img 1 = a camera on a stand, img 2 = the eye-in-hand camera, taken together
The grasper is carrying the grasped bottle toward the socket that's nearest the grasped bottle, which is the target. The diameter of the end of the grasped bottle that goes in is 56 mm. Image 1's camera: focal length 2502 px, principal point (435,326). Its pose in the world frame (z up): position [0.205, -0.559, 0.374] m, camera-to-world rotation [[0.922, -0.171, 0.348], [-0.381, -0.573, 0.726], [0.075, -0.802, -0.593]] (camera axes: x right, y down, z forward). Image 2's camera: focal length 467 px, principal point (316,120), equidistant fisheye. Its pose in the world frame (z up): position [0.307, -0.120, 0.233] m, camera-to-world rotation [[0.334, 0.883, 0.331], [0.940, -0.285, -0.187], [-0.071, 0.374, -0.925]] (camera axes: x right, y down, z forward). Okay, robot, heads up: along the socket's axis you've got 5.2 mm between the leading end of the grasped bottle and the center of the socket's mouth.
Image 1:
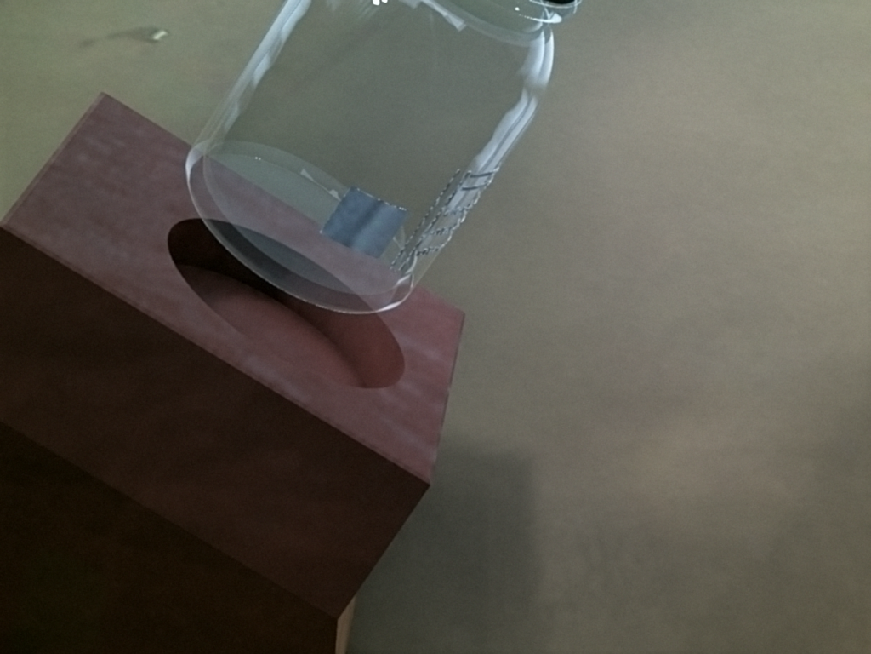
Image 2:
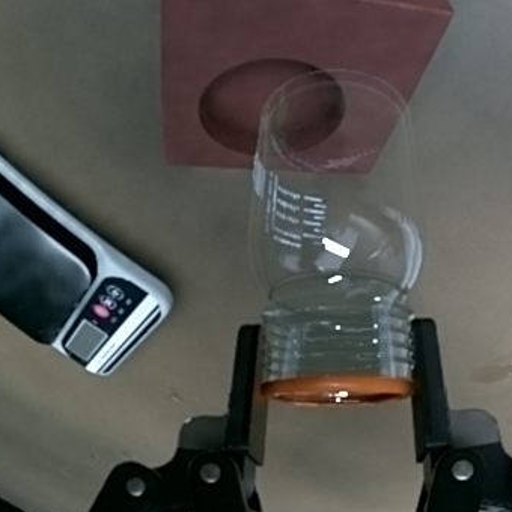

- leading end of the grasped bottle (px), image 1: (293,232)
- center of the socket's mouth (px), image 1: (287,301)
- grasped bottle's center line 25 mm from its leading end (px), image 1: (352,144)
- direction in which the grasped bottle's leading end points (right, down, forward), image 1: [-0.53, 0.72, 0.45]
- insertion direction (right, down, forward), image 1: [-0.52, 0.78, 0.34]
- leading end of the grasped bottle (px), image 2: (335,118)
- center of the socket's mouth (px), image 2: (272,113)
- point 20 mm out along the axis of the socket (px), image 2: (274,155)
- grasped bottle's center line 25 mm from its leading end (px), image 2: (336,173)
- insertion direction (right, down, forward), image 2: [-0.10, -0.76, 0.64]
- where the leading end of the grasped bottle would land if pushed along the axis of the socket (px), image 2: (333,108)
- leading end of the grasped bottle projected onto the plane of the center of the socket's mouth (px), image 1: (281,251)

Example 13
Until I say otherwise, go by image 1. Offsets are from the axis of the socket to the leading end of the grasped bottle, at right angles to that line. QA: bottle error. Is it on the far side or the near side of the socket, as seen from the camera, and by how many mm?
Far side, 23 mm

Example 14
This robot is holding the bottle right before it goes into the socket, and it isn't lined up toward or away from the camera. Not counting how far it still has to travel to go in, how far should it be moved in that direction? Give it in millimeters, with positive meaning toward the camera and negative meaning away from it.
+23 mm

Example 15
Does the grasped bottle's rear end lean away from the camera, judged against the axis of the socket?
no

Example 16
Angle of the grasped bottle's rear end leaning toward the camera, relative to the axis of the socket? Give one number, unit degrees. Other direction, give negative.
6.6

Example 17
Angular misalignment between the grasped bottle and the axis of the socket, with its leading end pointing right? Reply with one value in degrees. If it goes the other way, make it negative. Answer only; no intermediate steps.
-1.5
